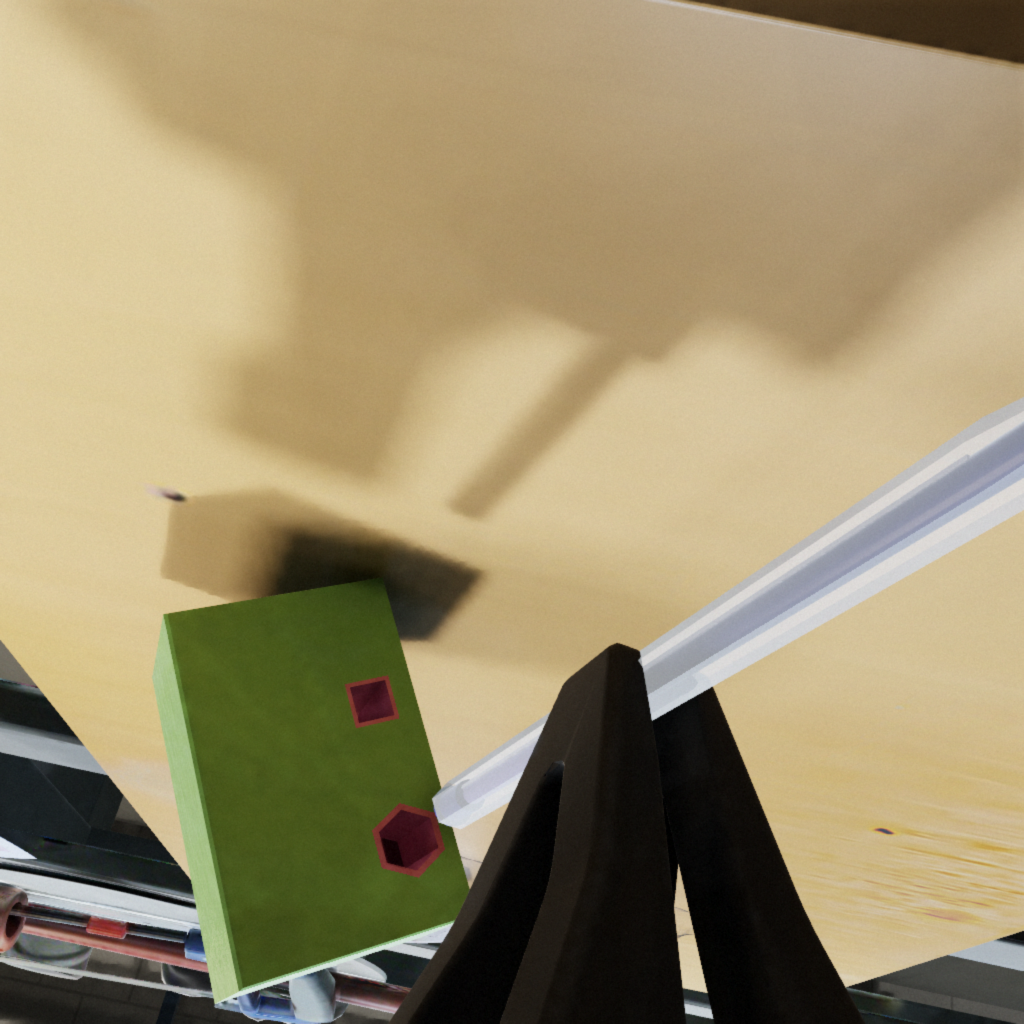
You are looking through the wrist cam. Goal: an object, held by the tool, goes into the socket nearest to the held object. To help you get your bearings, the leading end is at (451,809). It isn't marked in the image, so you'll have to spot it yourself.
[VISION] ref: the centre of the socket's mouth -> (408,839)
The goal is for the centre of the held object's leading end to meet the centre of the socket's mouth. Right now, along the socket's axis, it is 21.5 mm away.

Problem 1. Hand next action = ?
Swing the object's rear end 4° left, pivoting on its leading end. Shift the object 1.9 mm left and 1.3 mm down in the image. Then guide it straight in.
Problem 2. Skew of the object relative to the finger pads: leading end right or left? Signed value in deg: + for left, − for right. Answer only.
0
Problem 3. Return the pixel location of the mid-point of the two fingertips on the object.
(635,675)
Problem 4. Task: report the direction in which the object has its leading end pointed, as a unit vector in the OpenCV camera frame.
[-0.40, 0.44, 0.80]
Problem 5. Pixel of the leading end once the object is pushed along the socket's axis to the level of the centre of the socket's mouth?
(418,833)
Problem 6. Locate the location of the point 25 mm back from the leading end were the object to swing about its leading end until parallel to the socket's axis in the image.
(498,776)
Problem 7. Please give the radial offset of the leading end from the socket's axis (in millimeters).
2.3
